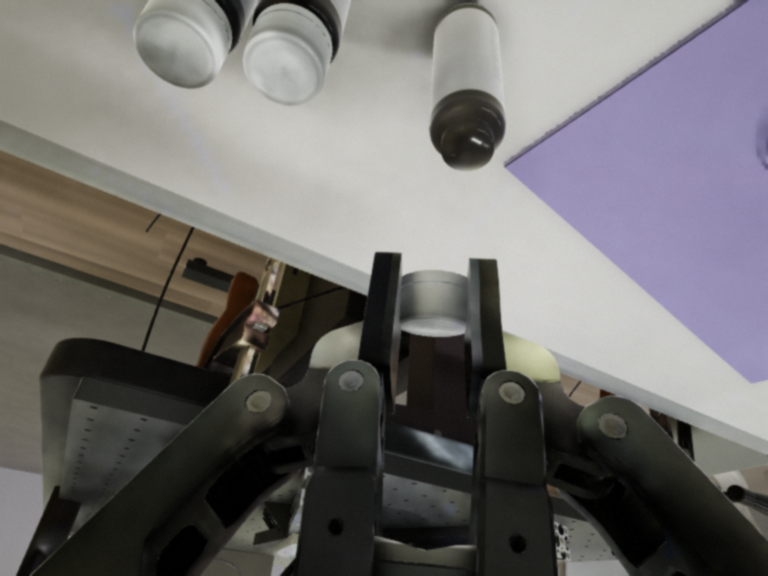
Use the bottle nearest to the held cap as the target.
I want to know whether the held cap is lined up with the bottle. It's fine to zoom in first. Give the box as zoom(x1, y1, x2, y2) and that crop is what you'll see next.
zoom(240, 20, 570, 350)
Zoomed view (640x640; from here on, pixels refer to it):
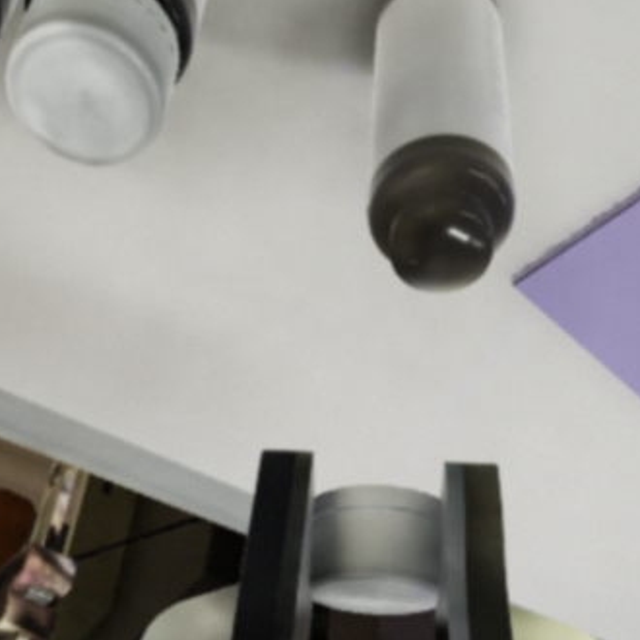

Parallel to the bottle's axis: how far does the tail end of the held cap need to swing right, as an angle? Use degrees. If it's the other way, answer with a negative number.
+1.2

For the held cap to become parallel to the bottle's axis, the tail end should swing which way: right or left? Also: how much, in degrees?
Right, 1.2°

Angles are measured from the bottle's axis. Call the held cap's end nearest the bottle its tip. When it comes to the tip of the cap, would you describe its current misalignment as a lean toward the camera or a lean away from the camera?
Toward

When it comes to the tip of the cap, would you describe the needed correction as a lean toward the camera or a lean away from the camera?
Away

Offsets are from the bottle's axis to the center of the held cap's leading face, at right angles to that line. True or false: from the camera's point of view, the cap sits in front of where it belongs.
False

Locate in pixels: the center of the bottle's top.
[441, 255]

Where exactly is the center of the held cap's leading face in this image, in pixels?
[379, 510]

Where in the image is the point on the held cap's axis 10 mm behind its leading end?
[376, 574]

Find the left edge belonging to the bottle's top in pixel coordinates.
[389, 256]

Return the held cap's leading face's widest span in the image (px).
144 px

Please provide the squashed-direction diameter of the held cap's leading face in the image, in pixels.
50 px

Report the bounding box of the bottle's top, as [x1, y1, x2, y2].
[390, 213, 492, 293]

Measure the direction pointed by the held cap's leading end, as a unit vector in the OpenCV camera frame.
[0.08, -0.94, 0.33]

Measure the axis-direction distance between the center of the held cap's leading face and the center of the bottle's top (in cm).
3.95 cm

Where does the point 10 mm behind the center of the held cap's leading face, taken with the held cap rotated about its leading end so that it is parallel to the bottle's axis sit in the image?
[377, 567]

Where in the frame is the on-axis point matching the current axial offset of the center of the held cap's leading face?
[444, 450]

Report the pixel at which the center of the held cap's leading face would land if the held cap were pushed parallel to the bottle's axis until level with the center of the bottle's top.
[385, 322]
